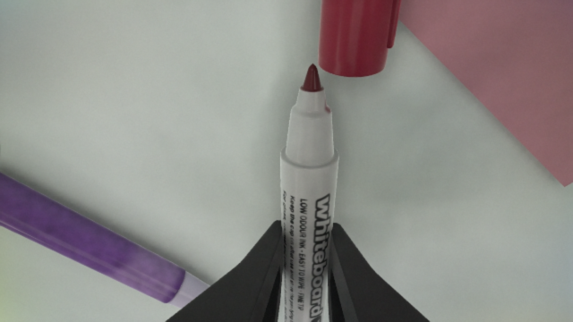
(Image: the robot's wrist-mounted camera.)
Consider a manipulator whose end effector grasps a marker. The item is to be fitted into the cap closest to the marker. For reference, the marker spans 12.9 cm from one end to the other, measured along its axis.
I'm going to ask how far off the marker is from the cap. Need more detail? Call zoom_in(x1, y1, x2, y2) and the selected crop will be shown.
zoom_in(200, 0, 400, 200)
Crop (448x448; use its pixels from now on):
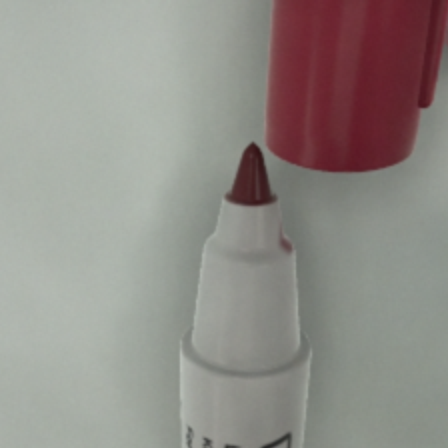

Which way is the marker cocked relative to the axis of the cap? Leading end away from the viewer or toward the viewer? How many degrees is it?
Away, 5.8 degrees

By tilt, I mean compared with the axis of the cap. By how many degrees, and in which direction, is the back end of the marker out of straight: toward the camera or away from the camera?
5.8°, toward the camera

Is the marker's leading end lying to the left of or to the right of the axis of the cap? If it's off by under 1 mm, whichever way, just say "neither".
Left

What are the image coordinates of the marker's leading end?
(253, 141)

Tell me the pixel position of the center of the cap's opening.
(338, 142)

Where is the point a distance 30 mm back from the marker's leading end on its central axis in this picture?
(243, 375)

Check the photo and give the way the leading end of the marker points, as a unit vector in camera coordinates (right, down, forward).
[0.00, -0.85, -0.53]

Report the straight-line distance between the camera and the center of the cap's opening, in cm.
8.4 cm

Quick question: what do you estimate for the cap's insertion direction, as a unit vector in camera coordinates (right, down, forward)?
[-0.02, -0.79, -0.61]

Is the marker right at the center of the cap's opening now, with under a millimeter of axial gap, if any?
Yes

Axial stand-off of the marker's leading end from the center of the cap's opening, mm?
1 mm

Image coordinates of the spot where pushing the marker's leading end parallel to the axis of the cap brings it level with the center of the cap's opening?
(253, 135)

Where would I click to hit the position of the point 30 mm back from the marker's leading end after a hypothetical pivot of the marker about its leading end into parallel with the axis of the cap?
(246, 362)
